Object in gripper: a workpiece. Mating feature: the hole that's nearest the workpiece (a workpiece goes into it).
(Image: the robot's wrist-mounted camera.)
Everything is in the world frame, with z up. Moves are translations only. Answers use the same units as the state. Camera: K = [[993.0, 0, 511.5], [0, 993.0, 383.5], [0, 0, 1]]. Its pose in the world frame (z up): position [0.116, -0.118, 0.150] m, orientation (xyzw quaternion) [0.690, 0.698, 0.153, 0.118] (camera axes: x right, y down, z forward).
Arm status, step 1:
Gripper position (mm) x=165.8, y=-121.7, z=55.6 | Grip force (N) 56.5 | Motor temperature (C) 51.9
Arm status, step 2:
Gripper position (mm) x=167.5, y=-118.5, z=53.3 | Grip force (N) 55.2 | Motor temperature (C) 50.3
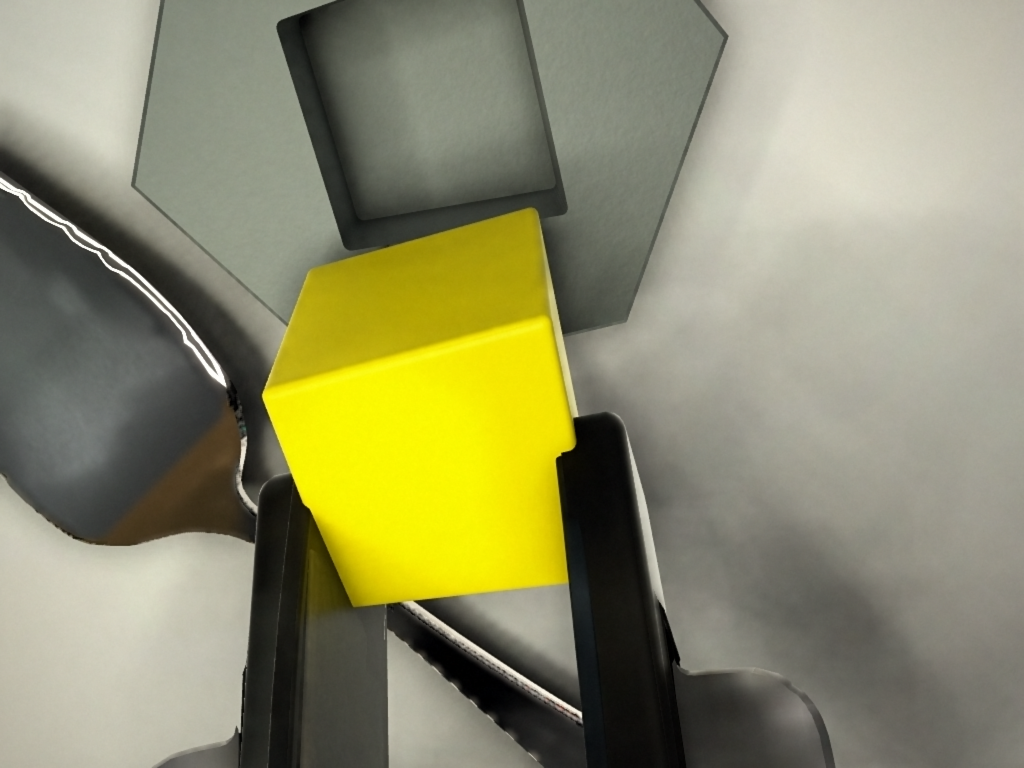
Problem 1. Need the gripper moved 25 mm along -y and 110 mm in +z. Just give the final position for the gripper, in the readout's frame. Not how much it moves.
x=167.5, y=-143.5, z=163.3
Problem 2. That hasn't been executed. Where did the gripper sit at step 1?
x=165.8, y=-121.7, z=55.6
